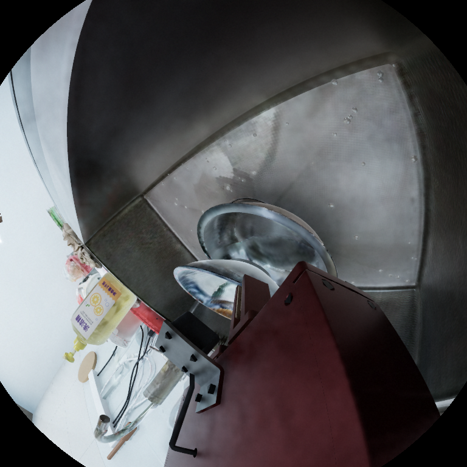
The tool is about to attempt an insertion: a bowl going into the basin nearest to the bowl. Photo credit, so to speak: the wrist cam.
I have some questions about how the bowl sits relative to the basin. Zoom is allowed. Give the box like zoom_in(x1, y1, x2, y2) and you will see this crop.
zoom_in(120, 120, 380, 380)
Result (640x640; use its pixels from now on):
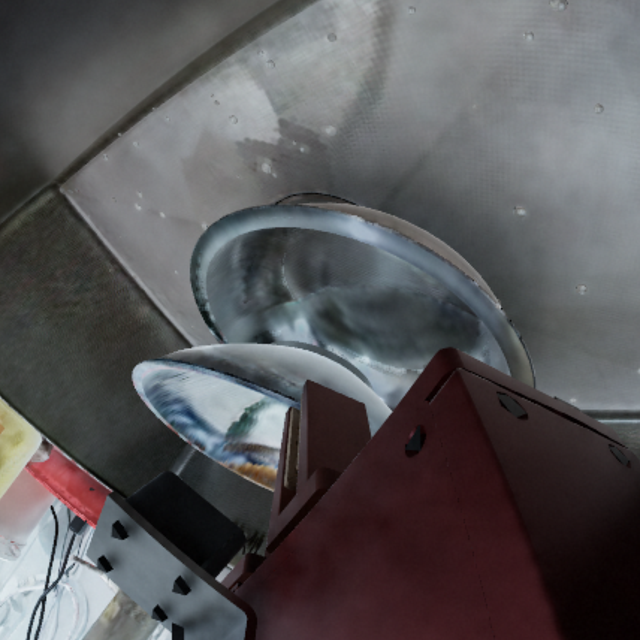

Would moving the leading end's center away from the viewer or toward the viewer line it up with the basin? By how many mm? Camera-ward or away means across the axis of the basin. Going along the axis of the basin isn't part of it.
10 mm away

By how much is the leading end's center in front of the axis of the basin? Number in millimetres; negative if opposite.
+10

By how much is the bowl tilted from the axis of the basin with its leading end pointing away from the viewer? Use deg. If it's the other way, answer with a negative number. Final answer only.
-1
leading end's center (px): (317, 377)
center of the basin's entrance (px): (345, 361)
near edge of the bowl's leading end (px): (330, 351)
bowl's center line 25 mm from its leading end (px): (299, 415)
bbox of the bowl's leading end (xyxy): [263, 340, 373, 408]
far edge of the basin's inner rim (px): (312, 415)
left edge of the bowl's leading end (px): (263, 352)
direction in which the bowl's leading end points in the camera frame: [0.41, -0.72, 0.56]
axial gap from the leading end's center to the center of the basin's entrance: 23 mm
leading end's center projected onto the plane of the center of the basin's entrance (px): (334, 345)
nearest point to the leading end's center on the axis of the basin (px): (328, 392)
